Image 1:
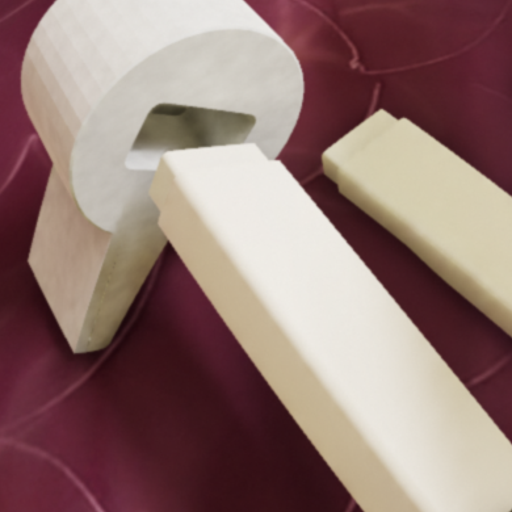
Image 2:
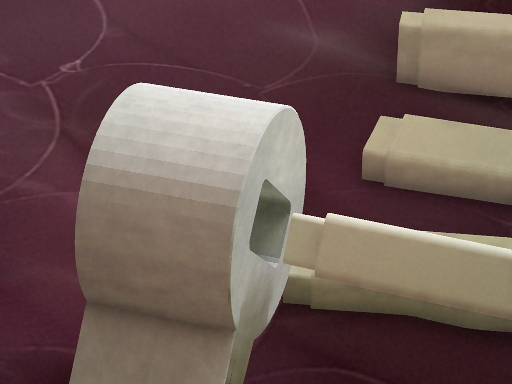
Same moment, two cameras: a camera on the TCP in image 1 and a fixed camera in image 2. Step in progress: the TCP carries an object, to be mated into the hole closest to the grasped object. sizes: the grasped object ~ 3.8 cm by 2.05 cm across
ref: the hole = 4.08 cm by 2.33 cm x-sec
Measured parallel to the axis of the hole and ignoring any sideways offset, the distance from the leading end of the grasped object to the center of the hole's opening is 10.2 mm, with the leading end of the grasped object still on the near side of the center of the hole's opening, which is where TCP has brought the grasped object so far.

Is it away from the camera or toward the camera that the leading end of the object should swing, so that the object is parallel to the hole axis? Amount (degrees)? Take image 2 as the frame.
2 deg away
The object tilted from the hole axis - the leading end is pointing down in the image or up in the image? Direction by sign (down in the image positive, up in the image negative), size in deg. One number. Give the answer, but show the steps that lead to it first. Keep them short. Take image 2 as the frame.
Leading end at (298, 239)
50 mm back along its center line: (451, 270)
If it were straight, that would be at (451, 267)
The difference has a component of 3.2 px down in the image
At about 3.19 px/mm, that's 3.2 / 3.19 = 1.0 mm
Its back end leans asin(1.0 / 50) = 1° that way, so its leading end points up in the image
=> -1
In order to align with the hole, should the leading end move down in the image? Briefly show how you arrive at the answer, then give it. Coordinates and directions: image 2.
Leading end at (298, 239), hole at (271, 224)
Gap along the axis ≈ 10.2 mm
Pushed straight in, it lands at (269, 233)
Its miss has a component of 8.9 px down in the image
Scale that way ≈ 3.06 px/mm
Offset = 8.9 / 3.06 = 2.9 mm
=> No
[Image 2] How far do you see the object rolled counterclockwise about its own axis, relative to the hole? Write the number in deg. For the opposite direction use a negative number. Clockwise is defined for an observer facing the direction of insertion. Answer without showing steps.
9
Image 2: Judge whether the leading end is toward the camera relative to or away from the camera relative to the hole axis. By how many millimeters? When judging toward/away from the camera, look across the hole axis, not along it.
0.3 mm toward
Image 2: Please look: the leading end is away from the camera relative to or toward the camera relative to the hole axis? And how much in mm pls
0.3 mm toward
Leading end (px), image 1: (203, 168)
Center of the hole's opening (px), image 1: (192, 140)
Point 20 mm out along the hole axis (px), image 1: (222, 181)
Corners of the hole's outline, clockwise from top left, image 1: (154, 101), (260, 115), (225, 173), (121, 169)
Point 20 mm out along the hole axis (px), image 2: (329, 235)
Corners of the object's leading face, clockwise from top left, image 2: (292, 212), (314, 216), (305, 263), (282, 263)
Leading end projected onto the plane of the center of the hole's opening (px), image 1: (188, 148)
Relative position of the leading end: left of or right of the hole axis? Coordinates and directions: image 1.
Left
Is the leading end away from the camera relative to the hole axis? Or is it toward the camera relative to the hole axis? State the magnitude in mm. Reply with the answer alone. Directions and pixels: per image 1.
1.8 mm away
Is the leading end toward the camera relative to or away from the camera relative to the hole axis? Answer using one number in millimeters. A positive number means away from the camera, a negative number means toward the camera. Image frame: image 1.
1.8
